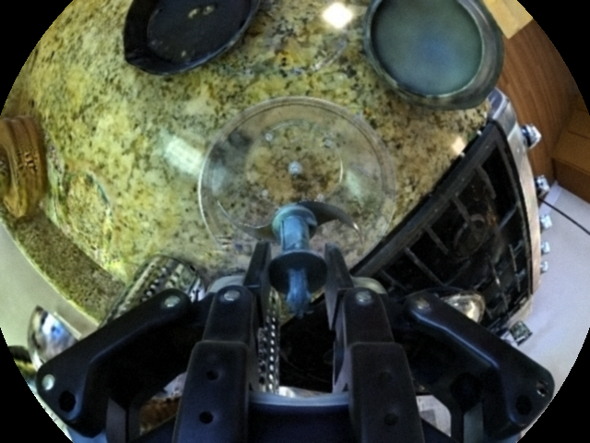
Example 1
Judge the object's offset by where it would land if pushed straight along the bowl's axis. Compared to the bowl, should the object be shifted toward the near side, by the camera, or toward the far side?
Toward the near side, 10.5 mm.

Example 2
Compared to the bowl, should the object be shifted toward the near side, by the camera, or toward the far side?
Toward the near side, 10.5 mm.

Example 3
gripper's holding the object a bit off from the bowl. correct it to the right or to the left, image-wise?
to the right

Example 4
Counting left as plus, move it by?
-3.3 mm
